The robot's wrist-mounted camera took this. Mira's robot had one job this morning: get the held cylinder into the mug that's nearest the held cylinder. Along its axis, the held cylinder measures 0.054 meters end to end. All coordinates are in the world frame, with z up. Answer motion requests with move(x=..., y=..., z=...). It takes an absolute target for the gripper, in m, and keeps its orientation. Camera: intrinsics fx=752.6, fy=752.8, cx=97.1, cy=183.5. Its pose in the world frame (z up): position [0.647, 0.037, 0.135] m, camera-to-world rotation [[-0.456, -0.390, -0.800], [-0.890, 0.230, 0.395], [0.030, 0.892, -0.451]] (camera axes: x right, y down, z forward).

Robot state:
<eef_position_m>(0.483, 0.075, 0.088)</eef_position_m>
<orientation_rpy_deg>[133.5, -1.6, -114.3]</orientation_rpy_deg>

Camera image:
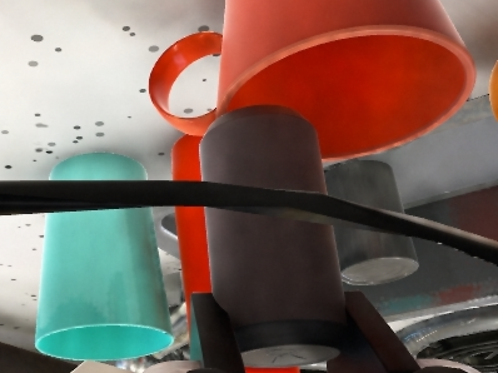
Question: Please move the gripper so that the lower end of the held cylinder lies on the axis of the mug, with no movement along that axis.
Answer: move(x=0.479, y=0.055, z=0.088)

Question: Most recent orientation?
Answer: [133.5, -1.6, -114.3]
